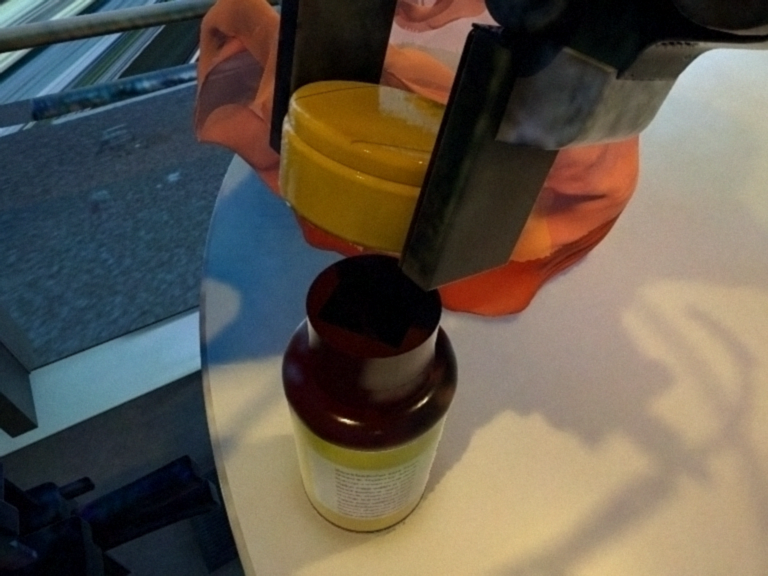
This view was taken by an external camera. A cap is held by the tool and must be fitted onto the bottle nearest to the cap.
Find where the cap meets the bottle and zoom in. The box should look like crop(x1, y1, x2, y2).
crop(180, 30, 560, 410)
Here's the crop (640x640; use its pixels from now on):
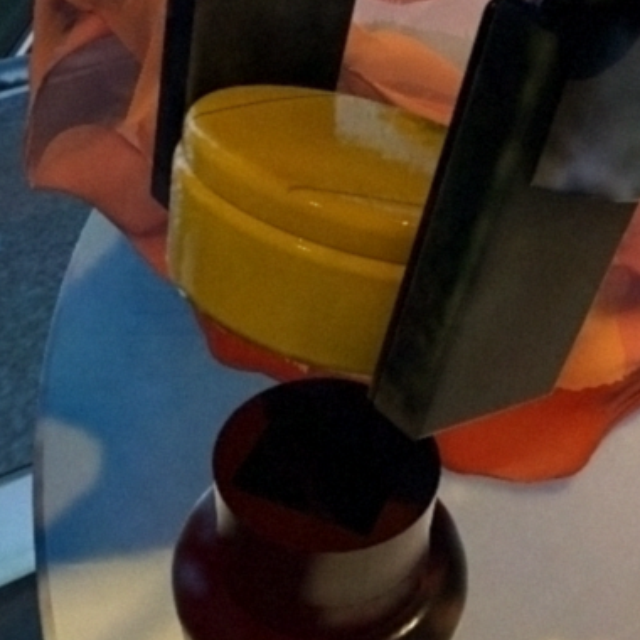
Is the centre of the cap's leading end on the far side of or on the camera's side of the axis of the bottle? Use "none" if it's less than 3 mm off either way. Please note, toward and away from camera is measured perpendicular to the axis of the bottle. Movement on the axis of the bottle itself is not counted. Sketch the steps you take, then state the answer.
Bottom at [339, 282], bottle at [328, 456]
Gap along the axis ≈ 30.7 mm
Pushed straight on, it lands at [329, 453]
Its miss has a component of 3.3 px away from the camera
Scale that way ≈ 5.29 px/mm
Offset = 3.3 / 5.29 = 0.6 mm
=> none
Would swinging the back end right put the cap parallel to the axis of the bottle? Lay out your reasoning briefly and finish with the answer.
Bottom at [339, 282]
10 mm back along its center line: [360, 201]
If it were straight, that would be at [344, 208]
The difference has a component of 16.7 px right
At about 9.2 px/mm, that's 16.7 / 9.2 = 1.8 mm
Its back end leans asin(1.8 / 10) = 10° that way, so its bottom points left
=> no
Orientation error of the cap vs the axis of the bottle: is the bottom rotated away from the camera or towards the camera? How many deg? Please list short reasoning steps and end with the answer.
If it were straight, the cap would be seen about 52° from end-on
It's seen about 65° from end-on
Its back end leans 65 - 52 = 13° away from the camera, so its bottom points towards the camera
=> 13° towards
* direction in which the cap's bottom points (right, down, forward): [-0.24, 0.79, 0.57]
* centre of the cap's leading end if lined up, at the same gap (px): [337, 285]
